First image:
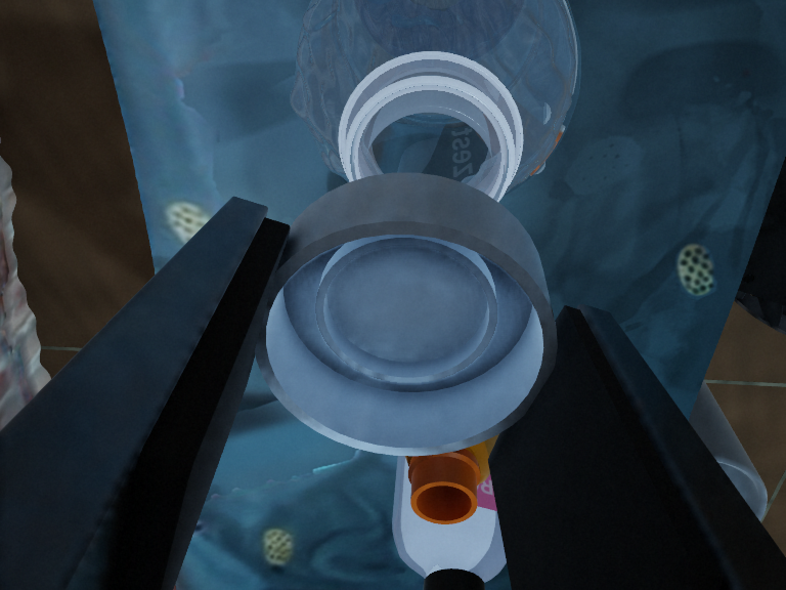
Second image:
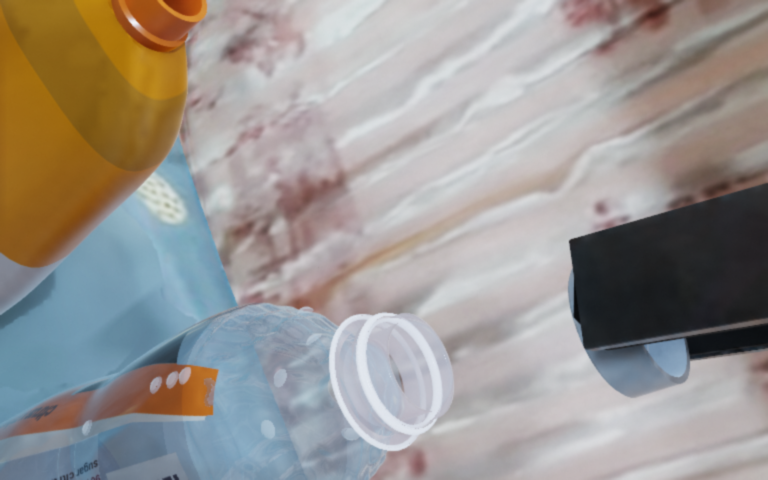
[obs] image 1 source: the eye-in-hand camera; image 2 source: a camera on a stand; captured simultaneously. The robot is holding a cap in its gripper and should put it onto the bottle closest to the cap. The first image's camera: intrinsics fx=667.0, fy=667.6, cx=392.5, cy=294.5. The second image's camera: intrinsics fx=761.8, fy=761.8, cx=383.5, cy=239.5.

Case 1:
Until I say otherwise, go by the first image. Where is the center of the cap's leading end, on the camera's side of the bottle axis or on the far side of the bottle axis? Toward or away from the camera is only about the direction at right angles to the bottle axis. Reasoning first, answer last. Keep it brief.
The first image: leading end at (407, 292), bottle at (428, 175)
The second image: leading end at (605, 328), bottle at (420, 364)
Let g be the gap along the axis, d the offset away from the first image's camera, and s the offset to the right in the first image
s ≈ -1.9 mm
In the first image it looks 14.7 mm out along the axis: 0.42 g + 0.91 d + 0.01 s = 14.7
In the second image it looks 44.0 mm out along the axis: 0.82 g + 0.01 d - 0.57 s = 44.0
Solving: g = 52.4 mm, d = -8.0 mm
=> Camera's side
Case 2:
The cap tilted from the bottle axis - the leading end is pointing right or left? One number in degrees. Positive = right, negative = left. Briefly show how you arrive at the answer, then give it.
Leading end at (407, 292)
10 mm back along its center line: (404, 342)
If it were straight, that would be at (403, 341)
The difference has a component of 0.8 px right
At about 8.67 px/mm, that's 0.8 / 8.67 = 0.1 mm
Its back end leans asin(0.1 / 10) = 1° that way, so its leading end points left
=> -1
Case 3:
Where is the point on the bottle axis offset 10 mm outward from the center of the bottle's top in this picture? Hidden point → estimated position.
(426, 198)
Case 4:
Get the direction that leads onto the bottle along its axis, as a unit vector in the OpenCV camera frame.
[0.07, -0.58, 0.82]
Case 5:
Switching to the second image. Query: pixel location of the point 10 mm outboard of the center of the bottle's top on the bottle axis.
(448, 353)
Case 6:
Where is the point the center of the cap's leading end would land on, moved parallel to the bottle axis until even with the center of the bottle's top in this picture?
(434, 391)
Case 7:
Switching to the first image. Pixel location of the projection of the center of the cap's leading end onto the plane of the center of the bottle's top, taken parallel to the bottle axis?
(421, 135)
